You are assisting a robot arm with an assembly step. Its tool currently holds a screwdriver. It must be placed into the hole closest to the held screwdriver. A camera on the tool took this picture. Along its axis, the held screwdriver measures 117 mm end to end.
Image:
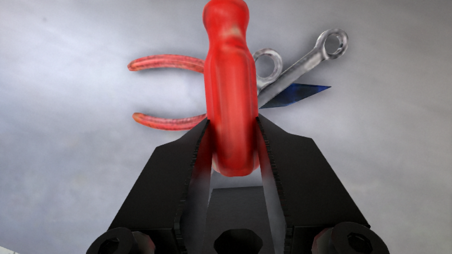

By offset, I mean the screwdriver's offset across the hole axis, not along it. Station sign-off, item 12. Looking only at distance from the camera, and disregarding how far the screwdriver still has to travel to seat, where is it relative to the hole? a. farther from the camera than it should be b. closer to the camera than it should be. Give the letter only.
b
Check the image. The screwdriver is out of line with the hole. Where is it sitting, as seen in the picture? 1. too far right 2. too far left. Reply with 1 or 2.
1
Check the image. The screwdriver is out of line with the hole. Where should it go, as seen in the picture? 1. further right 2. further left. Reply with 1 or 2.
2
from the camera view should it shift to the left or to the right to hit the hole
to the left
